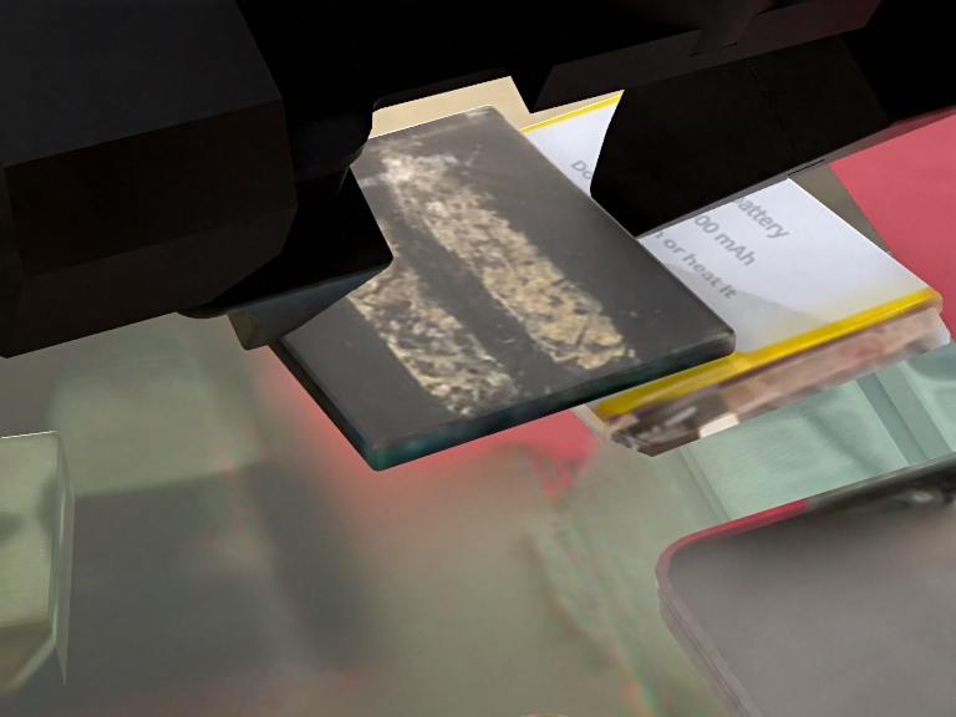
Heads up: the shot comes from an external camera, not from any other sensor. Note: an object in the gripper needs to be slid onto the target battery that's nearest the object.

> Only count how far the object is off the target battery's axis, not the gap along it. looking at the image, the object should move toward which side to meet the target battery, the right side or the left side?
the right side

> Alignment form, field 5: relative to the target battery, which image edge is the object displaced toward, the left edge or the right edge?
Left edge

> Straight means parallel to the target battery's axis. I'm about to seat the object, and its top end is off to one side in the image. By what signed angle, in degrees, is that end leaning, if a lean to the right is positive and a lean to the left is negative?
4°

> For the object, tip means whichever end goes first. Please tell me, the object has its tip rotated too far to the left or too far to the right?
Too far to the left.

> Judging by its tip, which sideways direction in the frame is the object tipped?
Left

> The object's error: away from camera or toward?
Toward the camera.

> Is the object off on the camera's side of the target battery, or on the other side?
the camera's side
